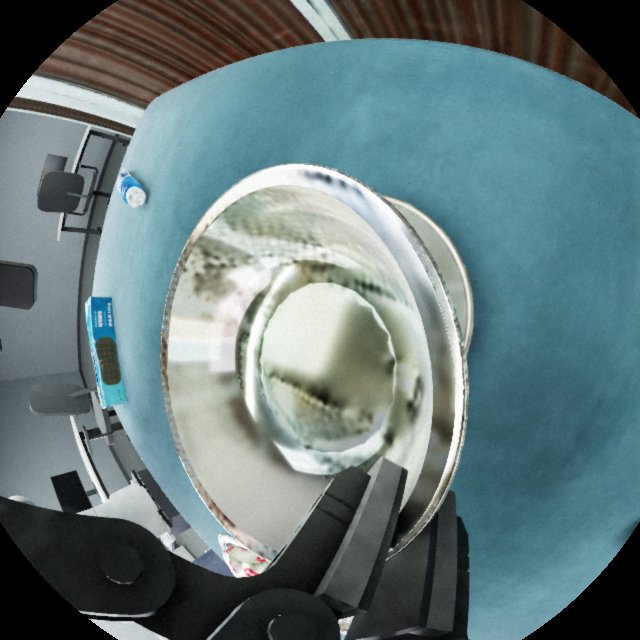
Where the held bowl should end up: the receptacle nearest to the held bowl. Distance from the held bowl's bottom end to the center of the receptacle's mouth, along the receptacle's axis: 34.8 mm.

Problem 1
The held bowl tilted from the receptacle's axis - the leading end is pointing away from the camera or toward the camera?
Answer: toward

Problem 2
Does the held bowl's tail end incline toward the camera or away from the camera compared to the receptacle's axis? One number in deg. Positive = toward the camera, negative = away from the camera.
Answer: -7

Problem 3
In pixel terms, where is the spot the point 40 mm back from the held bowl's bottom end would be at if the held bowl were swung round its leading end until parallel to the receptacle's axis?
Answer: (246, 396)

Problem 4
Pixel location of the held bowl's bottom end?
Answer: (316, 369)

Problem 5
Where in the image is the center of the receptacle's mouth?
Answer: (340, 313)

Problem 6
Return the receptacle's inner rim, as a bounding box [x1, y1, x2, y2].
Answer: [253, 196, 465, 427]

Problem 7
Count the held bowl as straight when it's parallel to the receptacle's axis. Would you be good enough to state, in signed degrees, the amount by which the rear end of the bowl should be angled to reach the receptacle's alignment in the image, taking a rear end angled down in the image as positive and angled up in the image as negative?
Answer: +8°

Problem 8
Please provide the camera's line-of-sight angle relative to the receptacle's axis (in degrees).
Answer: 25 degrees

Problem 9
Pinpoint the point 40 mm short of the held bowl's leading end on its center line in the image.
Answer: (233, 380)

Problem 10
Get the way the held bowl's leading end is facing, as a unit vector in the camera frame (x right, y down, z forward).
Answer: [0.62, 0.05, 0.78]
